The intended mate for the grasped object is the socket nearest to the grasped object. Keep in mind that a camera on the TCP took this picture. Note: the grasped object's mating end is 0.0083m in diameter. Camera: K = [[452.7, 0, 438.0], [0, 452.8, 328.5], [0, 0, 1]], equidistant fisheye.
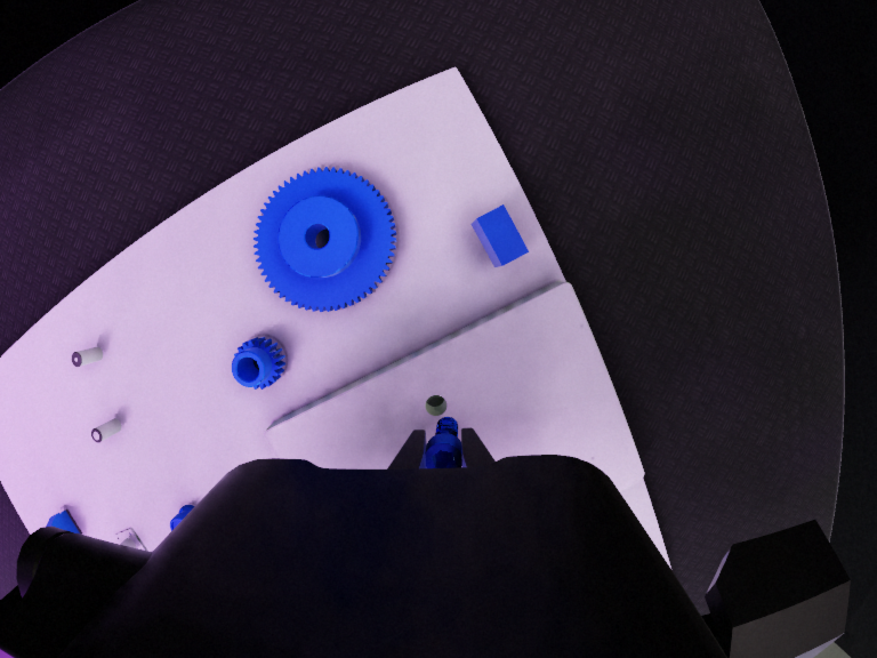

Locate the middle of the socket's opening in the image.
(436, 405)
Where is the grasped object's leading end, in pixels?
(447, 425)
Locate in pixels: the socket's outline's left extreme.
(425, 407)
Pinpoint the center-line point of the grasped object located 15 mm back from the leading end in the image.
(445, 443)
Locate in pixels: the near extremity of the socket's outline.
(434, 395)
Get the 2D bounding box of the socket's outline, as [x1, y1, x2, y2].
[425, 395, 446, 415]
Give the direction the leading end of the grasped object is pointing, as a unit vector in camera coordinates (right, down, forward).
[0.07, -0.21, 0.97]
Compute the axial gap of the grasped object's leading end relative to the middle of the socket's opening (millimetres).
19.0
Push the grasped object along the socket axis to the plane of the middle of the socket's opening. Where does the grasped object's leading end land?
(444, 411)
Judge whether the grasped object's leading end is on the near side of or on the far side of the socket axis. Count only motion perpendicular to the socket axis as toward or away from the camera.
Far side
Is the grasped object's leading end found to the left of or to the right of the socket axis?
Right
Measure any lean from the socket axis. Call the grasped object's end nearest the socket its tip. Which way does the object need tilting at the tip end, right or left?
Left
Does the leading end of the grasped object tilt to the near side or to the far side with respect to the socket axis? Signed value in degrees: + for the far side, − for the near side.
-4.9
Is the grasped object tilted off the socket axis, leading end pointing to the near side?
Yes
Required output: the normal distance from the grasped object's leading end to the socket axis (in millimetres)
4.6
